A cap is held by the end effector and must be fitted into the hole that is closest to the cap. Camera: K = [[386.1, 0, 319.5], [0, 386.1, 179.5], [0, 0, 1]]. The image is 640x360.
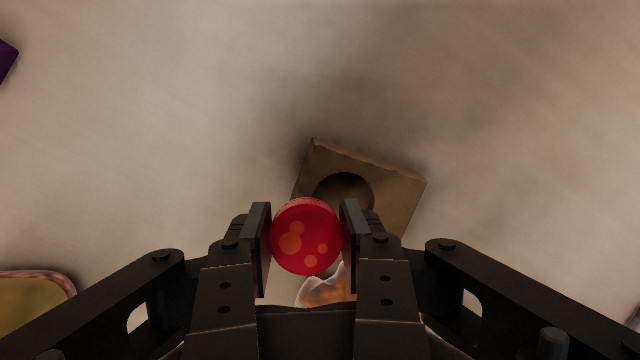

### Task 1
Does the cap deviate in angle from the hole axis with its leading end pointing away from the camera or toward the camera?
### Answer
away

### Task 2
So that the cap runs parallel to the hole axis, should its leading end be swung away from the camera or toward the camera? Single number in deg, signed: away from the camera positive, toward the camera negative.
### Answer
-12
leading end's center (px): (305, 231)
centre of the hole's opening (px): (342, 202)
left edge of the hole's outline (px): (311, 210)
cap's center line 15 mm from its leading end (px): (306, 240)
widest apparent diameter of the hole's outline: 64 px
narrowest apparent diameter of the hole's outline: 59 px
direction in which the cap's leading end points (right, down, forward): [-0.05, -0.11, 0.99]
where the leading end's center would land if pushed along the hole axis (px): (303, 204)
